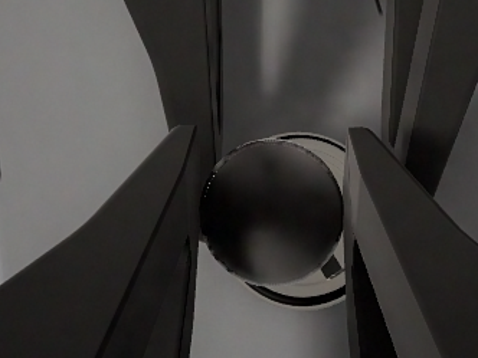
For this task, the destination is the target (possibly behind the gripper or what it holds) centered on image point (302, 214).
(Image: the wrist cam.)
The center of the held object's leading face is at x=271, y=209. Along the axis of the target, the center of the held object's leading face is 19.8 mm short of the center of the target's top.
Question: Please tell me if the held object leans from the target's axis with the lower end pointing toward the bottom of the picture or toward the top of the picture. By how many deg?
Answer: Up, 16°
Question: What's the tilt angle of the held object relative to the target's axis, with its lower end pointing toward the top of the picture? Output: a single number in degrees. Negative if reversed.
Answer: 16
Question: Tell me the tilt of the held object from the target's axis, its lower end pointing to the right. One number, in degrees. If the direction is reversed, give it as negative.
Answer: 2
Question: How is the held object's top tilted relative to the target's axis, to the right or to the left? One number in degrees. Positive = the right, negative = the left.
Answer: -2
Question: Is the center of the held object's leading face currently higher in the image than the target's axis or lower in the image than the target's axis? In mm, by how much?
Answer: Lower, 1.1 mm
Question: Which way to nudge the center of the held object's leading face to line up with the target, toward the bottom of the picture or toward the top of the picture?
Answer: Up
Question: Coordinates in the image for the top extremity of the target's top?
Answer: x=300, y=137
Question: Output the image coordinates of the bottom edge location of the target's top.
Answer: x=304, y=297
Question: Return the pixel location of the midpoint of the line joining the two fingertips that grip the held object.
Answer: x=271, y=161
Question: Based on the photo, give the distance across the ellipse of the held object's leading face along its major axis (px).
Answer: 145 px
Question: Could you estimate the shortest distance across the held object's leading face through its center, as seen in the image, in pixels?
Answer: 141 px
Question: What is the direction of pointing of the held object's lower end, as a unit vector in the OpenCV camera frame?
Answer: [0.03, 0.07, 1.00]
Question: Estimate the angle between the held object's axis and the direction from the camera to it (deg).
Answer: 10°
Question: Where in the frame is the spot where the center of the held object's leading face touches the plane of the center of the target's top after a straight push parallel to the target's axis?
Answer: x=268, y=221
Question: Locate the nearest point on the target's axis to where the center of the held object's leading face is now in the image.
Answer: x=311, y=201
